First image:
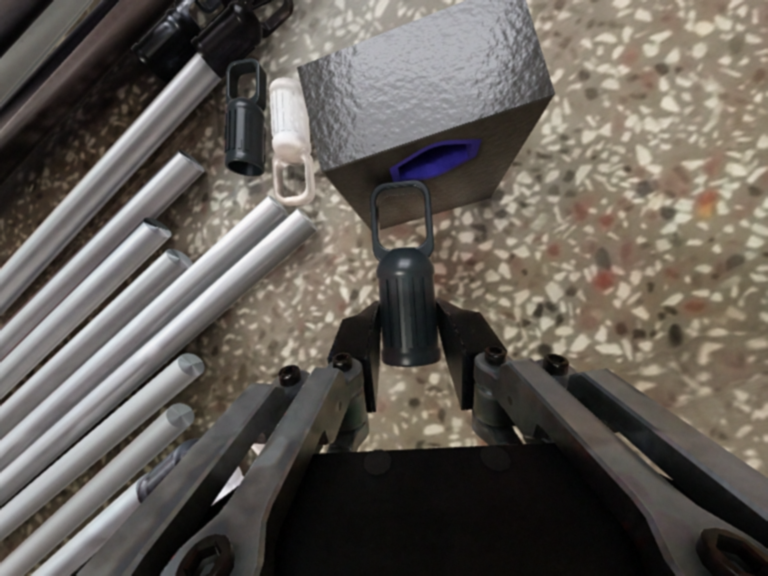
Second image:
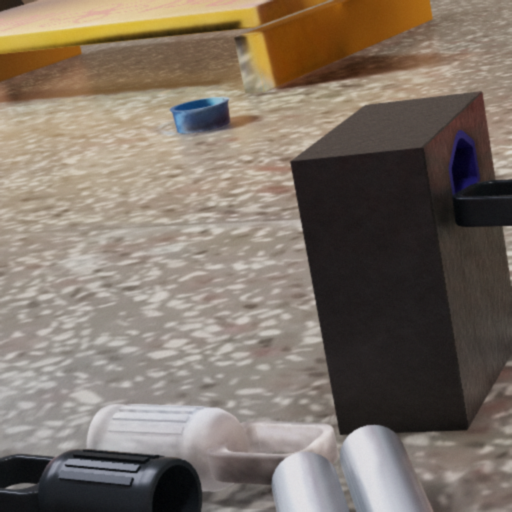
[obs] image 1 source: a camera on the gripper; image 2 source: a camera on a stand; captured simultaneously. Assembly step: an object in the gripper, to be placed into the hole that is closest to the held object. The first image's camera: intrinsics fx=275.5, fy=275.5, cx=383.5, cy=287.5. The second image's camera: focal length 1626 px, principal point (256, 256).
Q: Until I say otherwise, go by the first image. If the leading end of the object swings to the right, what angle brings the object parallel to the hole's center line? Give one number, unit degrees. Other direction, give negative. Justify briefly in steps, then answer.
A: Leading end at (399, 185)
50 mm back along its center line: (406, 290)
If it were straight, that would be at (425, 287)
The difference has a component of 19.0 px to the left
At about 2.16 px/mm, that's 19.0 / 2.16 = 8.8 mm
Its tail end leans asin(8.8 / 50) = 10° that way, so its leading end points to the right
Answer: -10
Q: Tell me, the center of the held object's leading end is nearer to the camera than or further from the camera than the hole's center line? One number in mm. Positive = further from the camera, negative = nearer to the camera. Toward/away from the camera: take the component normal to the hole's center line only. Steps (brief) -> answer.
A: The first image: leading end at (399, 185), hole at (434, 162)
The second image: leading end at (462, 203), hole at (464, 173)
Let g be the gap along the axis, d the offset away from the first image's camera, and s the offset to the right in the first image
s ≈ -17.8 mm
In the first image it looks 3.9 mm out along the axis: 0.9 g + 0.43 d + 0.03 s = 3.9
In the second image it looks 10.2 mm across the axis (down is positive): 0.96 d - 0.29 s = 10.2
Solving: g = 2.4 mm, d = 5.2 mm
Answer: 5.2
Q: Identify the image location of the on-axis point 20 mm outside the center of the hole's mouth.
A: (445, 205)
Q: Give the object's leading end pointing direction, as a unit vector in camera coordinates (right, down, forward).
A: [-0.07, -1.00, 0.04]
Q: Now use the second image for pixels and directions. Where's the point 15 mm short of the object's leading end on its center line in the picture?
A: (504, 202)
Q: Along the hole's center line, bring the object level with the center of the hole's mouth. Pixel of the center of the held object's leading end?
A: (455, 204)
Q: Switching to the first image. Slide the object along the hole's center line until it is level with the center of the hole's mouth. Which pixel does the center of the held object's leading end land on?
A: (397, 180)
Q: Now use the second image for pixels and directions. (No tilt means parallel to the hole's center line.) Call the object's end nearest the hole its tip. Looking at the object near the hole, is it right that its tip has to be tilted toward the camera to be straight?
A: Yes
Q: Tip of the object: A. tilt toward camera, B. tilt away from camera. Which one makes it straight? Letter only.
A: A
